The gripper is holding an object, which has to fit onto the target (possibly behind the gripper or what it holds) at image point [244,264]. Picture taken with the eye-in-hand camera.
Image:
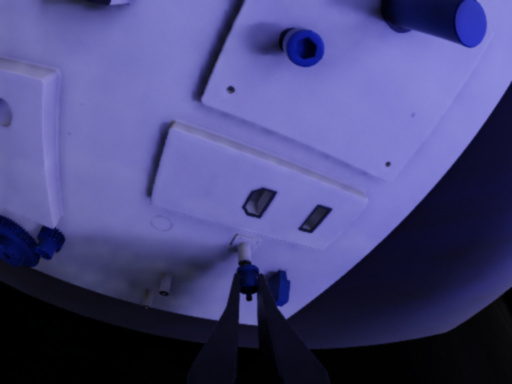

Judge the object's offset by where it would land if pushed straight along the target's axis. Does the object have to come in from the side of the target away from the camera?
Yes

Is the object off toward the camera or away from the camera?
away from the camera

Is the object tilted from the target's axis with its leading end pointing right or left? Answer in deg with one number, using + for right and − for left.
1

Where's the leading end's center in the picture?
(247, 269)

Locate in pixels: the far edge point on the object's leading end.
(247, 275)

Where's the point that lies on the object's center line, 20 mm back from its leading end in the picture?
(248, 297)

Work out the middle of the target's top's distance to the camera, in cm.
16.9 cm

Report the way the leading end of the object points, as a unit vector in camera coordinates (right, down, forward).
[-0.05, -0.64, 0.77]

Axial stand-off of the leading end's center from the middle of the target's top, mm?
2.2 mm

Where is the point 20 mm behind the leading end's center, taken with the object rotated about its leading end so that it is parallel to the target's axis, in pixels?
(249, 297)

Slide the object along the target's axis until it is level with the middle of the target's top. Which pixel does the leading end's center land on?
(247, 267)
